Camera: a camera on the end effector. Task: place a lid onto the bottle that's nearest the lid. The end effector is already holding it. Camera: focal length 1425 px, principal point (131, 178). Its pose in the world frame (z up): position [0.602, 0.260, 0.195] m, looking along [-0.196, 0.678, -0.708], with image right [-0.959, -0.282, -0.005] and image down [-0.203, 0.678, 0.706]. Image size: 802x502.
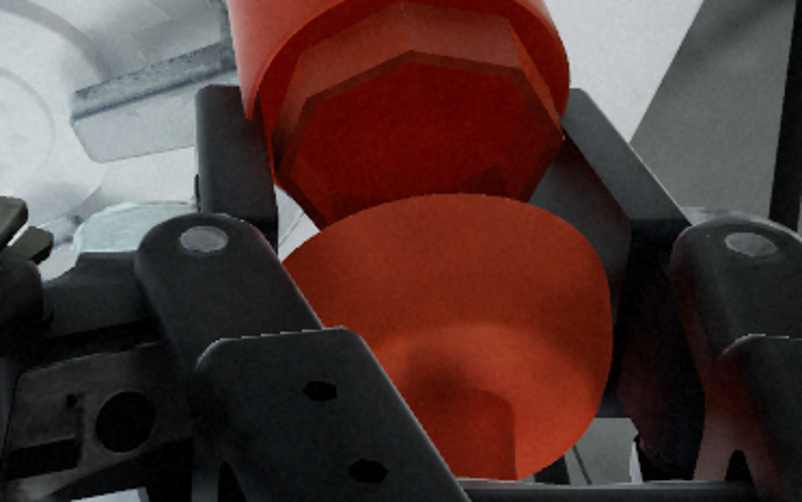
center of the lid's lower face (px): (426, 315)
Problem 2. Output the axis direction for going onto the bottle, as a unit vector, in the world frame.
[0.00, 0.00, -1.00]
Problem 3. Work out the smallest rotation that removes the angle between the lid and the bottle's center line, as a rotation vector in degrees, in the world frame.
[-1, 0, 0]
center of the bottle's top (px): (417, 158)
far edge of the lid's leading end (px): (446, 416)
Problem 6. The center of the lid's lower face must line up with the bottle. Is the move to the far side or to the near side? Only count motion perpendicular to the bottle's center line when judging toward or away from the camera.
near side
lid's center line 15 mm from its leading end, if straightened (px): (449, 440)
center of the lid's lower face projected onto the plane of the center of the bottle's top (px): (408, 213)
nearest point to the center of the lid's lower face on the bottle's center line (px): (437, 260)
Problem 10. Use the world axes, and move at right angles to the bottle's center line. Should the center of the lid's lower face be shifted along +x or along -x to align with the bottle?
+x
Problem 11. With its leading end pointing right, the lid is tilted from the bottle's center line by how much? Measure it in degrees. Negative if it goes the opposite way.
-1
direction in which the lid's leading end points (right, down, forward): [-0.01, -0.70, 0.71]
